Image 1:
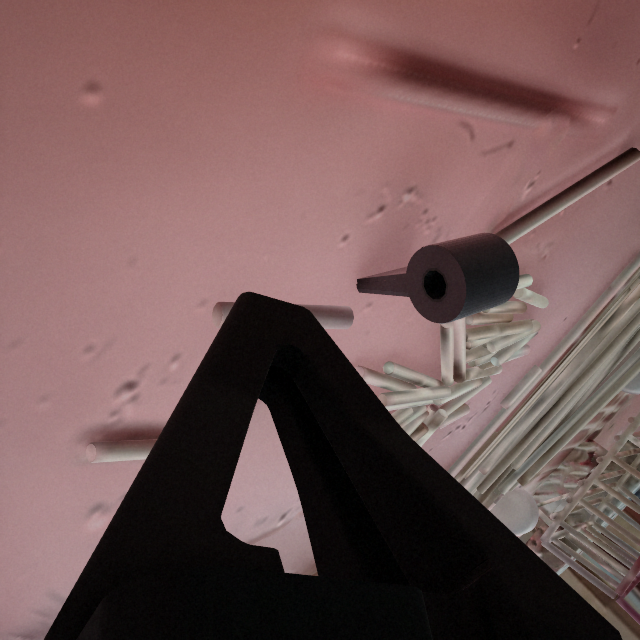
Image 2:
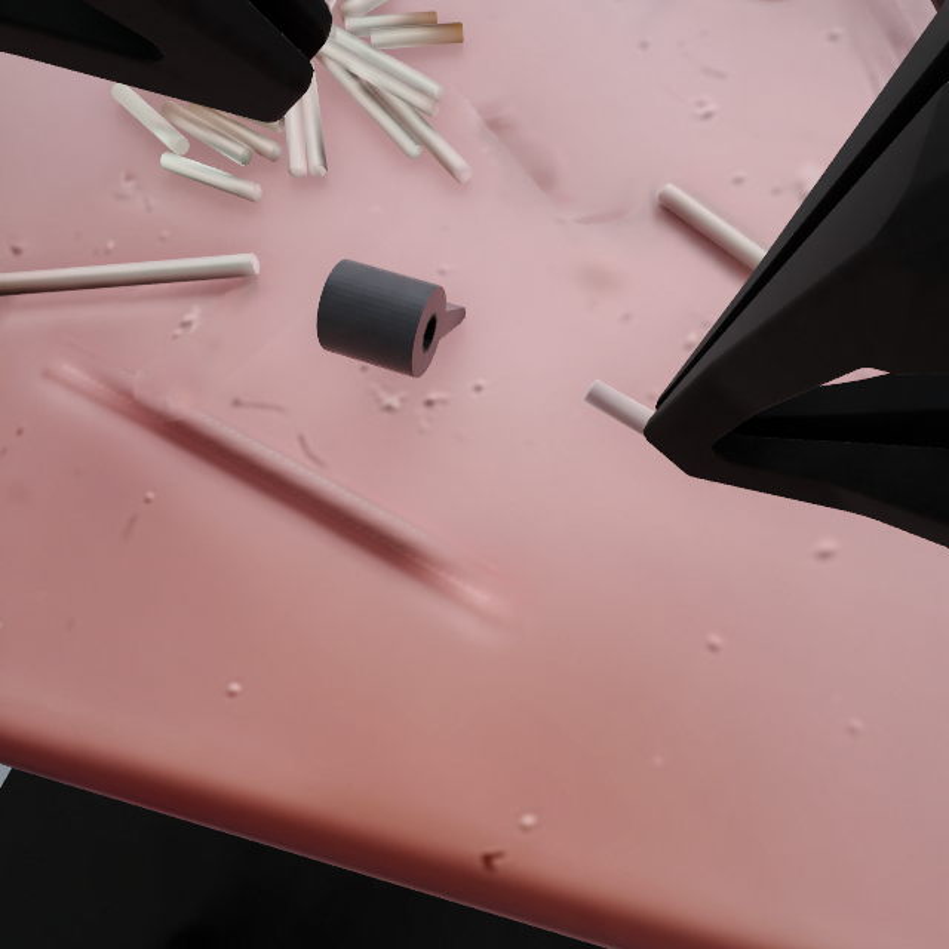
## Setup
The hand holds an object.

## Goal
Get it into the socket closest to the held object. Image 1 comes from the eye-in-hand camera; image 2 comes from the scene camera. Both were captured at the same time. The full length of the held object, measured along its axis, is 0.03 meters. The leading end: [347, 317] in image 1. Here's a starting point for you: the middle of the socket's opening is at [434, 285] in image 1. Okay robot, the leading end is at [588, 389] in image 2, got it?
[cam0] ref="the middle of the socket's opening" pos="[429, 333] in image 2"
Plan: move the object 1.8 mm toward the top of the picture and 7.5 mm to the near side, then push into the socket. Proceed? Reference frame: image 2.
Not yet. That move goes the wrong way. Tilt the object's back end 13 degrees toward the top of the picture and 6 degrees to the near side, pivoting on its leading end. Shift the object 1.8 mm toward the top of the picture and 7.5 mm to the far side. Then guide it straight in.
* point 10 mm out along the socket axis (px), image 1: [407, 292]
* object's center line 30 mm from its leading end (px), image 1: [218, 314]
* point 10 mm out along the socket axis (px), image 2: [473, 346]
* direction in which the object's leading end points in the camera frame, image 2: [-0.87, -0.49, 0.00]
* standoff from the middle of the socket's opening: 36.0 mm
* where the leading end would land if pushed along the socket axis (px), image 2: [418, 338]
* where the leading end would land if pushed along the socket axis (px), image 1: [458, 284]
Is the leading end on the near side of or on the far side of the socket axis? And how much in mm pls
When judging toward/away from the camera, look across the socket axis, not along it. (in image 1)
near side, 7.5 mm
